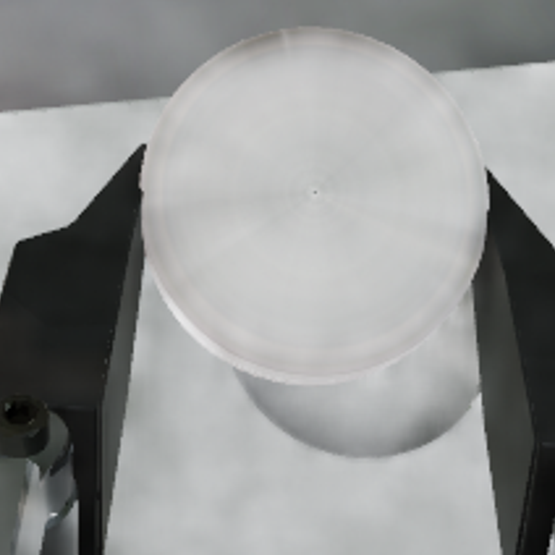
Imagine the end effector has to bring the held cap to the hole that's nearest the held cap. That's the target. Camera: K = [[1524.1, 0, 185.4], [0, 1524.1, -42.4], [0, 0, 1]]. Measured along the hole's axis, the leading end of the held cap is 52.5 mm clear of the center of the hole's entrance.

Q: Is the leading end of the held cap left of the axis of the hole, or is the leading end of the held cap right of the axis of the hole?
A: left
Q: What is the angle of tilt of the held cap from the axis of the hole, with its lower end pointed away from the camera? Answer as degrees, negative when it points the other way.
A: 13.3
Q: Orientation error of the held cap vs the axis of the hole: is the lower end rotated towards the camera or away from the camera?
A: away
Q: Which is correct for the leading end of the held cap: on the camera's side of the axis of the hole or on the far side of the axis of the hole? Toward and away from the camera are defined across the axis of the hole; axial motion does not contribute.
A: camera's side
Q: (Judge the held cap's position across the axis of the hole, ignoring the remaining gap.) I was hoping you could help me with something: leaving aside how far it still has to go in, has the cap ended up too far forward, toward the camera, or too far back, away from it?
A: forward
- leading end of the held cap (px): [307, 213]
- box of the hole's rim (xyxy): [222, 191, 495, 457]
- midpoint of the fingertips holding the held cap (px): [309, 158]
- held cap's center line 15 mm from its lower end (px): [313, 197]
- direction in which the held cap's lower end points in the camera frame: [0.03, 0.30, 0.95]
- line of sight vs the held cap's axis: 8.2°
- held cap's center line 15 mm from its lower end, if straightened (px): [317, 169]
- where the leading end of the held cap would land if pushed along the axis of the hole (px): [280, 333]
